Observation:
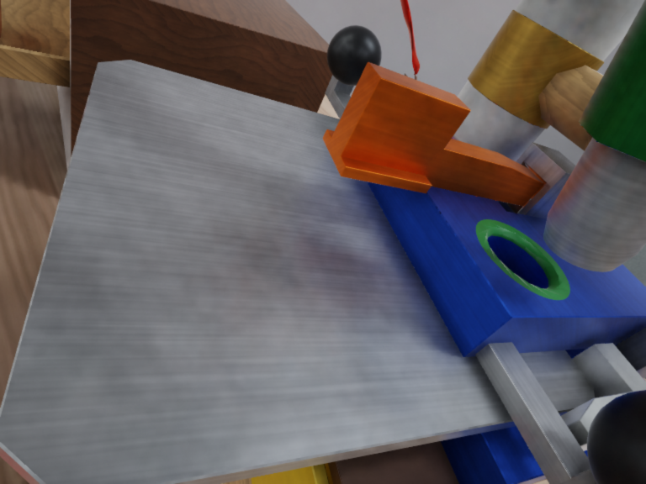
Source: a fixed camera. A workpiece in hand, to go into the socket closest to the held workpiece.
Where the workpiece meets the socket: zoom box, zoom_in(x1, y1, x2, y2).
zoom_in(336, 120, 646, 430)
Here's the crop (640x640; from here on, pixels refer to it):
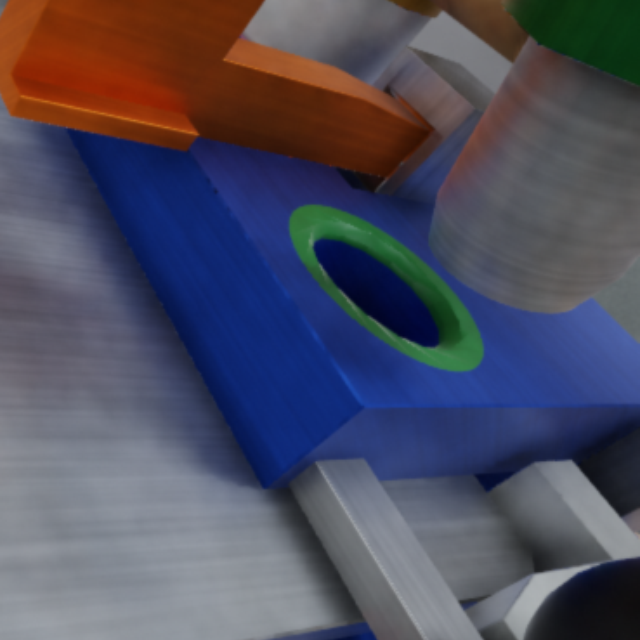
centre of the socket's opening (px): [384, 281]
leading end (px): [500, 267]
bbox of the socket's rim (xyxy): [314, 224, 455, 345]
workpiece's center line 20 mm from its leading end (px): [624, 88]
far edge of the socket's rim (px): [408, 262]
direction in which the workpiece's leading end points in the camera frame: [-0.13, 0.78, 0.61]

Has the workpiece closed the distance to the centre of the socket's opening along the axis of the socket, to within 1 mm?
no
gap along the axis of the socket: 12.6 mm
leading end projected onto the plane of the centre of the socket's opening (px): [410, 343]

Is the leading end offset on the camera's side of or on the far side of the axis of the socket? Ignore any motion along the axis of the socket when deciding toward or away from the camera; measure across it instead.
camera's side

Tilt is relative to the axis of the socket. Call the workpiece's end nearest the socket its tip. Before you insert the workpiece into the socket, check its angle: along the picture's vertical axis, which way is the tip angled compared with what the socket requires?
Down

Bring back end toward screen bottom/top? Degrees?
Toward screen bottom, 13°

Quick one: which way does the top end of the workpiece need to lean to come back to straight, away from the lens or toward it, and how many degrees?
Away from the lens, 10°

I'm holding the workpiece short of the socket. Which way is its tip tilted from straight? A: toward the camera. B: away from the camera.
B
